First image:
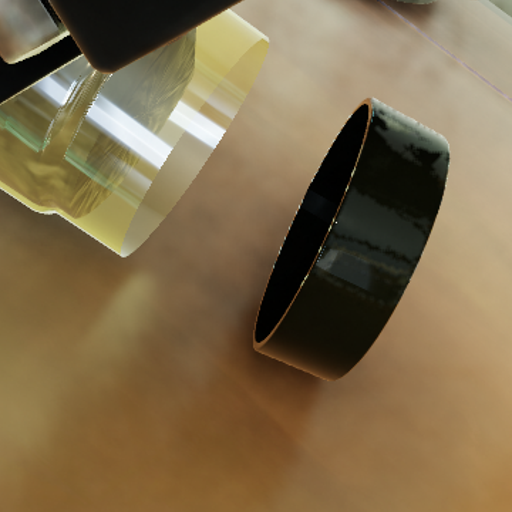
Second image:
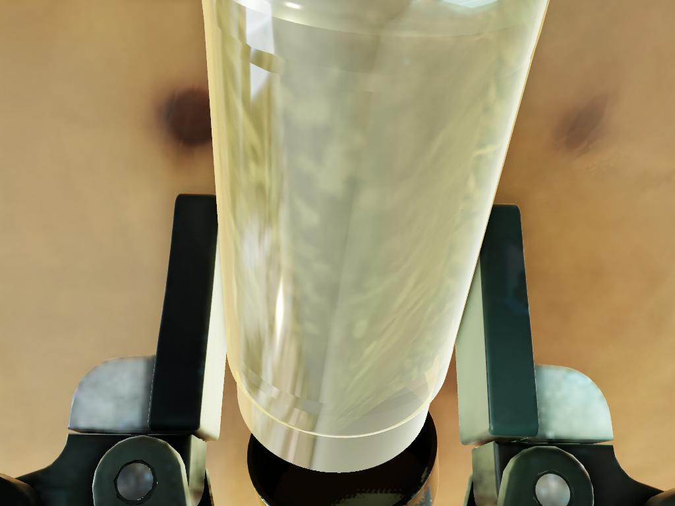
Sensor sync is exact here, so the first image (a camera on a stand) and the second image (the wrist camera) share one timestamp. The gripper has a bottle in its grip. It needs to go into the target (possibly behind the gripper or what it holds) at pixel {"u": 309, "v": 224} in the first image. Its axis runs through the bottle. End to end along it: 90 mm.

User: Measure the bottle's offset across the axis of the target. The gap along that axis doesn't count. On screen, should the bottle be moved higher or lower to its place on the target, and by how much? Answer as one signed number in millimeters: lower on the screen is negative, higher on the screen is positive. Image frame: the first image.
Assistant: -2.8 mm
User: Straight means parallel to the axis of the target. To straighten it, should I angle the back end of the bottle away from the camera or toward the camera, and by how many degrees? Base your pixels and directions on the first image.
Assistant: Toward the camera, 7 degrees
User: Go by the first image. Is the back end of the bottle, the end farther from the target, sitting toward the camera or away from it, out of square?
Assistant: Away from it
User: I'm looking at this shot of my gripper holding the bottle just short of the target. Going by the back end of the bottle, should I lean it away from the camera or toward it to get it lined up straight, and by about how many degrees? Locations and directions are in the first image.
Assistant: Toward the camera, 7°
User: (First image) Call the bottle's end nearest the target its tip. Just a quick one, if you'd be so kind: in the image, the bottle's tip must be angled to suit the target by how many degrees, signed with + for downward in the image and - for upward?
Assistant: -10°
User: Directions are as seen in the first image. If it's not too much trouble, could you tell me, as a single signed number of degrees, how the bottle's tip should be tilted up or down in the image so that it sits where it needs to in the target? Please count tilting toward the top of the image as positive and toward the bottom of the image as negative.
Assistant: +10°
